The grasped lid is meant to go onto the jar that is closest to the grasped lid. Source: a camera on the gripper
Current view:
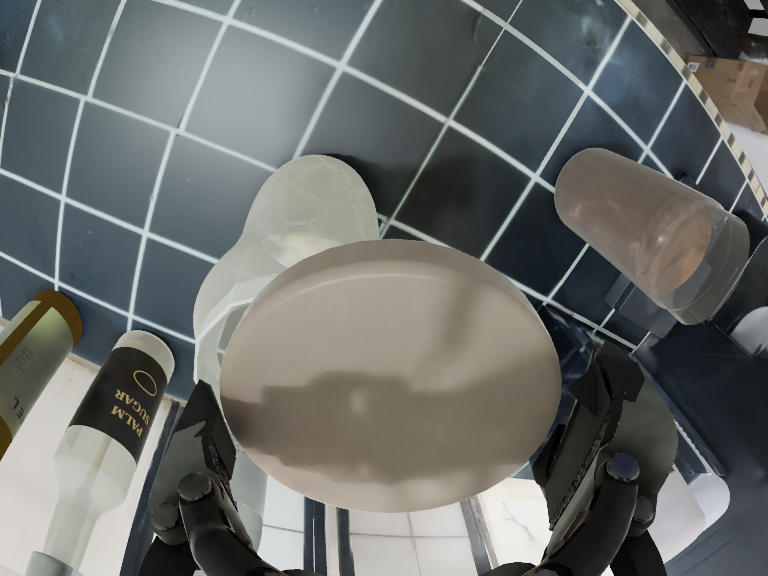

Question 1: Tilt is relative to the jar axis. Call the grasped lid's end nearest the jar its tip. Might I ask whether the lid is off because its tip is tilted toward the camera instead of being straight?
No
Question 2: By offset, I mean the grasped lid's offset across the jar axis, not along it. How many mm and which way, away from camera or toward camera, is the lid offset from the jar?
7.5 mm toward the camera.
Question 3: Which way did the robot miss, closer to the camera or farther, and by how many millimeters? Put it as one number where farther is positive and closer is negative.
-7.5 mm
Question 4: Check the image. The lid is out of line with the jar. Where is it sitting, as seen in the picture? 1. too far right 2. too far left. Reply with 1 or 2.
1
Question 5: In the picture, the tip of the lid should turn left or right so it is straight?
left
